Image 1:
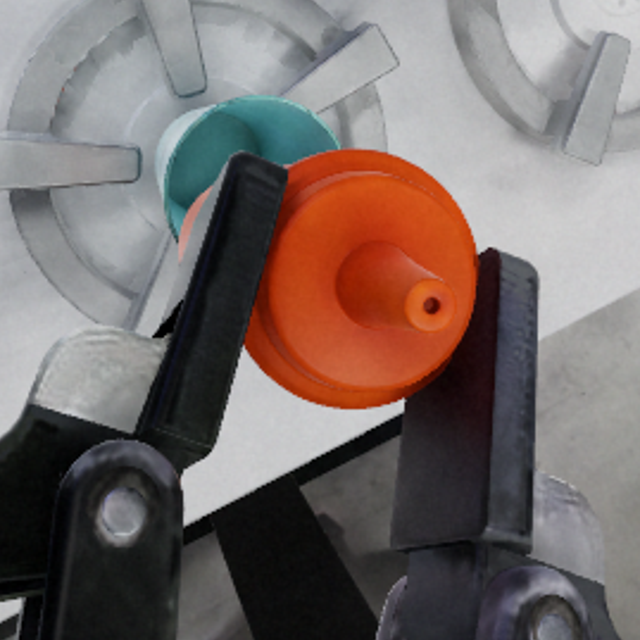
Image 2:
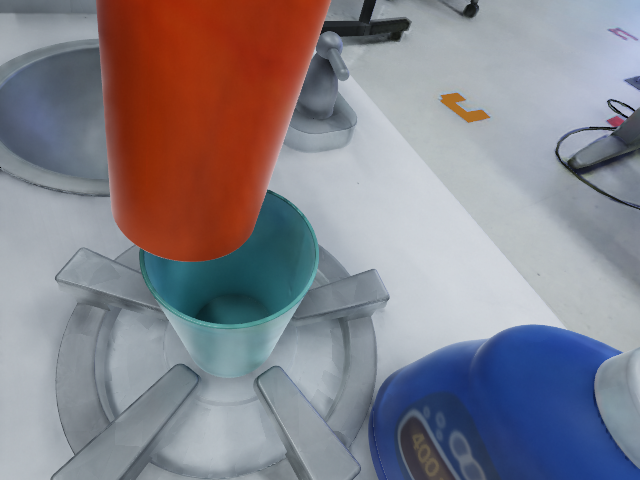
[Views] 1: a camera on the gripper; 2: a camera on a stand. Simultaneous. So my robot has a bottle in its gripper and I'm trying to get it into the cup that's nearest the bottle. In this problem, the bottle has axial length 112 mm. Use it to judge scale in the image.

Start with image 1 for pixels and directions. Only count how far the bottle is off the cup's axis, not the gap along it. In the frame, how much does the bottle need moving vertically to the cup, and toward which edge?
12 mm, toward the top edge
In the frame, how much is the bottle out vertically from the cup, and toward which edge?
12 mm, toward the bottom edge
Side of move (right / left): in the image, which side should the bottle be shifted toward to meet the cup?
Right
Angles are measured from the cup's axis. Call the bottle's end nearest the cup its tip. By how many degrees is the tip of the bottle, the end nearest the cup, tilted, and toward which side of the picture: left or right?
4° to the right
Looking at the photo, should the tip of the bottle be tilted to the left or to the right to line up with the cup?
To the left.
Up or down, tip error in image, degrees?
Down 9°
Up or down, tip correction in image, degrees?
Up 9°
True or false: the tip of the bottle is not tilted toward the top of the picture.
True
